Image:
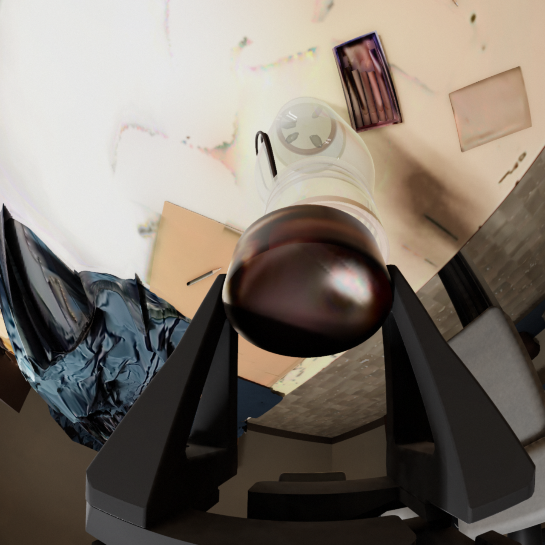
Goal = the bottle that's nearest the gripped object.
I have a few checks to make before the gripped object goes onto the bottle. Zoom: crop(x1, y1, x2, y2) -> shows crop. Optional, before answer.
crop(180, 90, 500, 410)
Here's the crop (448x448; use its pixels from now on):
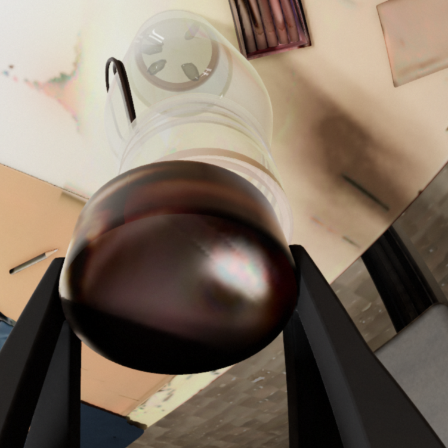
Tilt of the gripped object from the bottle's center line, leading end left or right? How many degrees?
left, 0.7°
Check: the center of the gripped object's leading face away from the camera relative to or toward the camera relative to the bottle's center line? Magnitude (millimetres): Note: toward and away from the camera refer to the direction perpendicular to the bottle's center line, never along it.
away, 3.4 mm
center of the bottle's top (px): (204,240)
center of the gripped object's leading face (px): (177,253)
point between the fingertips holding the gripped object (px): (178,261)
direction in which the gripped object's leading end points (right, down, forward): [0.07, -0.65, 0.75]
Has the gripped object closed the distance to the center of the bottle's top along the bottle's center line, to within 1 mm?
yes
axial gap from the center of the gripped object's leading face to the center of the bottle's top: 0.4 mm
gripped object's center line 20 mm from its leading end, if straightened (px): (178,312)
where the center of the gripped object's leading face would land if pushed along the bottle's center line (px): (177,252)
